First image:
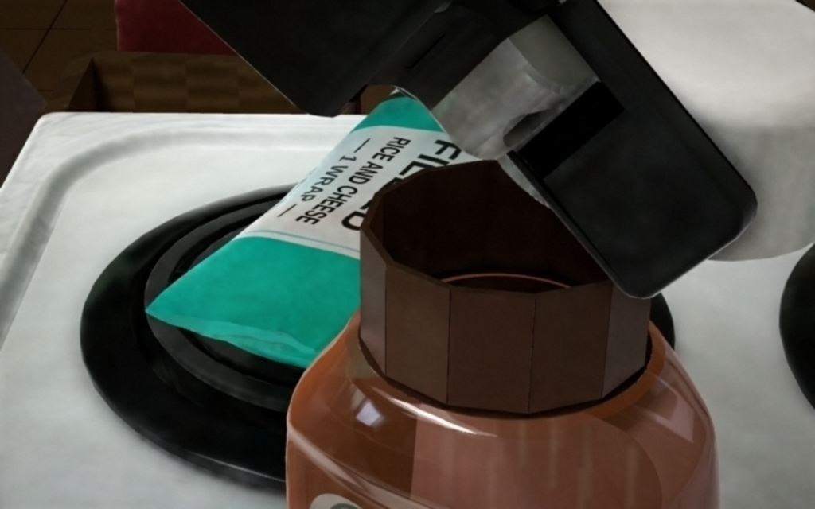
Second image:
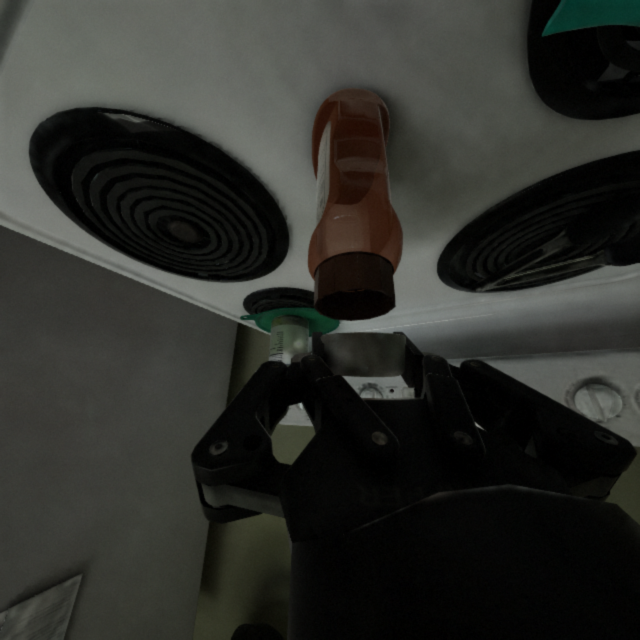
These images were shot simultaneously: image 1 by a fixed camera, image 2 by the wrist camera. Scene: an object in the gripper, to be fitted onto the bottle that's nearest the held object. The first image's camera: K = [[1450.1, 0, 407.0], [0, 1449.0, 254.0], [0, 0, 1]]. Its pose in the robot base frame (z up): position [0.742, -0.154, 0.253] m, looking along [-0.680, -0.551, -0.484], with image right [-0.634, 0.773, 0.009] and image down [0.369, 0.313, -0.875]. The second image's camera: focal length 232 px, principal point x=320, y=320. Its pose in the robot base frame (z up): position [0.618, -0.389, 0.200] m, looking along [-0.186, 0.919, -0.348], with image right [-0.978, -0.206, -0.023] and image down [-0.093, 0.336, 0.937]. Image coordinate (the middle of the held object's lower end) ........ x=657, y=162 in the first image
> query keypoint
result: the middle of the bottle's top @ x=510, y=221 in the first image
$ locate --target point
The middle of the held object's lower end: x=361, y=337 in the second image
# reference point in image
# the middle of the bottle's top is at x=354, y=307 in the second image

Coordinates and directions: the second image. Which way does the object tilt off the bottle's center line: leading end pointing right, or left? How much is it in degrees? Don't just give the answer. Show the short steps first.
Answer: Leading end at x=361, y=337
20 mm back along its center line: x=362, y=368
If it were straight, that would be at x=363, y=367
The difference has a component of 0.7 px left
At about 1.6 px/mm, that's 0.7 / 1.6 = 0.4 mm
Its tail end leans asin(0.4 / 20) = 1° that way, so its leading end points right
So: right, 1°

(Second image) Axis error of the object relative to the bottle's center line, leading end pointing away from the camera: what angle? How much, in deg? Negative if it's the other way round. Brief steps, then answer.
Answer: If it were straight, the object would be seen about 74° from end-on
It's seen about 84° from end-on
Its tail end leans 84 - 74 = 10° farther from the camera, so its leading end points closer to the camera
So: -10

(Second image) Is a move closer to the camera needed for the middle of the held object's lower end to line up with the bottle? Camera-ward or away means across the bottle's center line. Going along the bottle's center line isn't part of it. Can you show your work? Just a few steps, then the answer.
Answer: The second image: leading end at x=361, y=337, bottle at x=354, y=307
The first image: leading end at x=657, y=162, bottle at x=510, y=221
Let g be the gap along the axis, d the offset away from the second image's camera, and s the offset to the right in the second image
s ≈ 3.9 mm
In the second image it looks 19.8 mm out along the axis: 0.92 g + 0.4 d - 0.01 s = 19.8
In the first image it looks 22.0 mm across the axis (right is positive): 0.97 d + 0.23 s = 22.0
Solving: g = 12.1 mm, d = 21.8 mm
So: yes
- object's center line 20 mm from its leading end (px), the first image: x=694, y=45
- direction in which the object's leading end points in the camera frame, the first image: [-0.18, 0.82, 0.54]
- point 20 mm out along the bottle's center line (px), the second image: x=355, y=339
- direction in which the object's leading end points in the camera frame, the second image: [0.02, -0.99, 0.17]
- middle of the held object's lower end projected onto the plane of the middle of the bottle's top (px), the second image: x=361, y=319
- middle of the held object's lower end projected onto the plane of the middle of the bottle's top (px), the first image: x=650, y=231
